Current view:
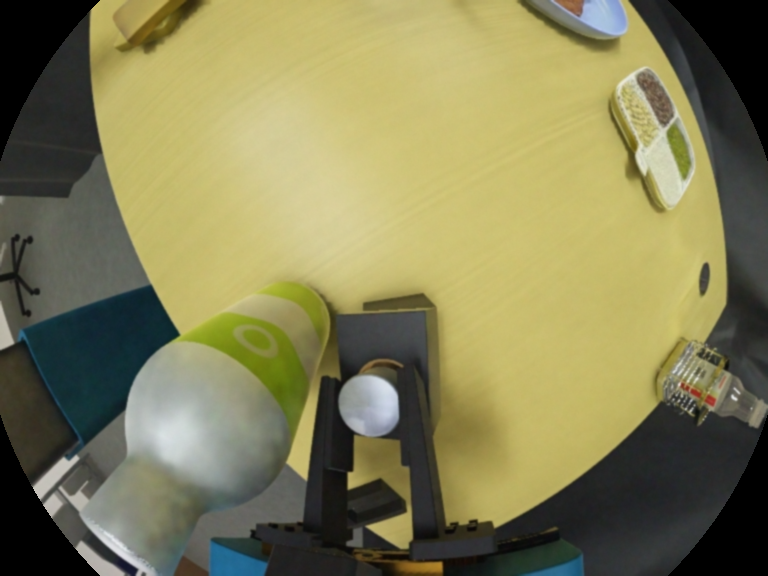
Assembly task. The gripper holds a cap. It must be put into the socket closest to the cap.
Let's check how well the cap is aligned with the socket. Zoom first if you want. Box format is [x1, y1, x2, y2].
[320, 320, 450, 450]
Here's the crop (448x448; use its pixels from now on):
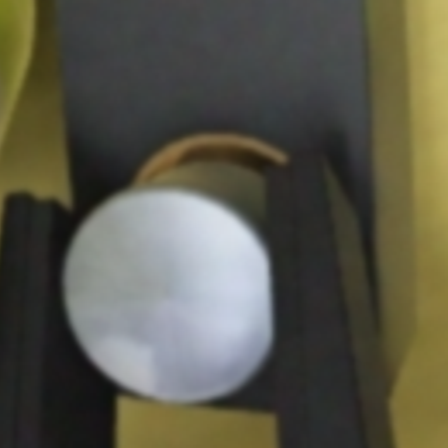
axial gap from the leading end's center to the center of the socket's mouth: 11.1 mm
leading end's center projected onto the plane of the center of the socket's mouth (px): (239, 234)
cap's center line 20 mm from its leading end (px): (173, 294)
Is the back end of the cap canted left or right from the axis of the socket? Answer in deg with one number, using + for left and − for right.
-5.0
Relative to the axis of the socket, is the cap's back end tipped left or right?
right
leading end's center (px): (214, 257)
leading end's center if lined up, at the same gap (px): (200, 267)
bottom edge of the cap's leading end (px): (212, 350)
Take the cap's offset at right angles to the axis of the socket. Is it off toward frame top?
Yes
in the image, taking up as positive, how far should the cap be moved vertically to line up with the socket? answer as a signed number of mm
-1.8 mm
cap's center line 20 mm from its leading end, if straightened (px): (159, 308)
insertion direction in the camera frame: [0.34, 0.03, 0.94]
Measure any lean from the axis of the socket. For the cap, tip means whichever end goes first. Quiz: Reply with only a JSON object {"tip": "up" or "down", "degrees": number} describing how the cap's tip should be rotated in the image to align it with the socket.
{"tip": "up", "degrees": 6.0}
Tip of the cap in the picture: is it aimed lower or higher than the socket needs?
lower
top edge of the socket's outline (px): (226, 143)
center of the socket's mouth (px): (226, 244)
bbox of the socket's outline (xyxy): [130, 143, 328, 338]
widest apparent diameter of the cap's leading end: 199 px
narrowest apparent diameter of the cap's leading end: 185 px
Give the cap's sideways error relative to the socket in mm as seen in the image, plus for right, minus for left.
+2.1 mm
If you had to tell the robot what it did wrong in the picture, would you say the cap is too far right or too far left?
I'd say it's too far right.
